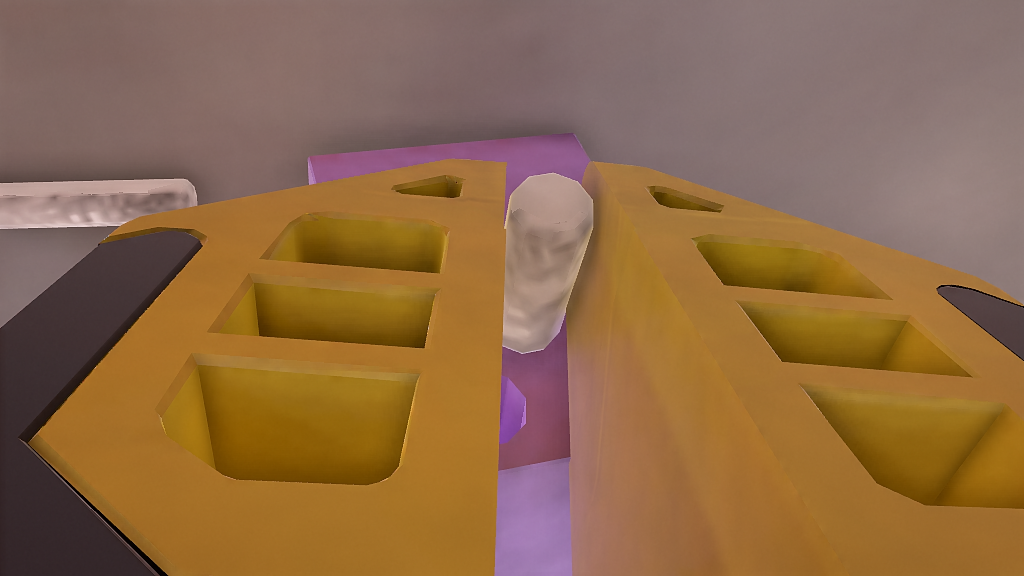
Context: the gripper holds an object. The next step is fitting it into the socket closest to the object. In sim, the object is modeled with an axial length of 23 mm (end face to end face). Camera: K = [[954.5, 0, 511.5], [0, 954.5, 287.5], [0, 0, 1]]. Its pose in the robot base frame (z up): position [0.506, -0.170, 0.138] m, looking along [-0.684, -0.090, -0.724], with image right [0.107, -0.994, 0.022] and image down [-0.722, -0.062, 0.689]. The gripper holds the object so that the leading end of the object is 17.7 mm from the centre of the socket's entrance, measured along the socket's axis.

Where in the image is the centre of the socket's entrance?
(477, 406)

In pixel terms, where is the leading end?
(522, 326)

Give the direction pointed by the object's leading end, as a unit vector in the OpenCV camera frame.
[-0.11, 0.51, 0.85]

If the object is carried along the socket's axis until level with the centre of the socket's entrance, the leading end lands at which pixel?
(506, 427)

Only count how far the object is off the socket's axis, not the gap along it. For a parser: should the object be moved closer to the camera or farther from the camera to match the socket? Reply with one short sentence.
It should be moved farther from the camera.

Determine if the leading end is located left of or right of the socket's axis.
right

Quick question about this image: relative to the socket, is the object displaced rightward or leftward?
It's displaced rightward.

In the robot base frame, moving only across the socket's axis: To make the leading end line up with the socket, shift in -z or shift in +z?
-z

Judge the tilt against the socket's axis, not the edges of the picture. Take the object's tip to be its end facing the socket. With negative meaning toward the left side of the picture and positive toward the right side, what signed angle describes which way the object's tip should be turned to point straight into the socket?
+2°

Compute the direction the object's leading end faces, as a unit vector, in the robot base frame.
[-0.96, 0.00, -0.26]

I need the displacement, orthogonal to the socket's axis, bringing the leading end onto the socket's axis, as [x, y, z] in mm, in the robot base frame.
[0.0, 3.4, -3.0]

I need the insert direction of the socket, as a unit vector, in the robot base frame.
[-1.00, 0.00, 0.00]

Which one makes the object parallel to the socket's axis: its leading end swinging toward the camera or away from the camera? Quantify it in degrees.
toward, 15°

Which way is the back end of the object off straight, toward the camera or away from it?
Toward the camera, by 15°.

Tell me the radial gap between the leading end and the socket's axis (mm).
4.6 mm
